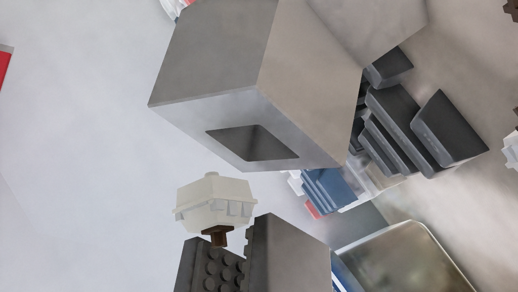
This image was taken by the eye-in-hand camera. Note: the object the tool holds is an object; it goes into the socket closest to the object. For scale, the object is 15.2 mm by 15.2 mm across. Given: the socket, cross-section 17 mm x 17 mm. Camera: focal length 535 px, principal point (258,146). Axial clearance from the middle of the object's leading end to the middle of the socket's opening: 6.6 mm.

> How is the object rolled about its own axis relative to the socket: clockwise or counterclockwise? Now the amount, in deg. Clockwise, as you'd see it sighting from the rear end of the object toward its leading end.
6 degrees counterclockwise

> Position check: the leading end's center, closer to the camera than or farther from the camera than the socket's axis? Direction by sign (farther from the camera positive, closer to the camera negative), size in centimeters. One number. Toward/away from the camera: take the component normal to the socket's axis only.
+0.89

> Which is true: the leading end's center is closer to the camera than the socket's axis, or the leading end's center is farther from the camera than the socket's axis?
Farther
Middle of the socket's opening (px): (252,144)
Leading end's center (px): (211,173)
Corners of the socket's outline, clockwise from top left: (203,131), (259,124), (301,158), (246,161)
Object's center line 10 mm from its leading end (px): (215,212)
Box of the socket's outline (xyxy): [203, 124, 301, 161]
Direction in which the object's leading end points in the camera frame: [-0.14, -0.93, 0.33]
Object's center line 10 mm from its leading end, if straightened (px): (200,211)
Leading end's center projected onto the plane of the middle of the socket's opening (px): (218,149)
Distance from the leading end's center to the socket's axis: 1.18 cm
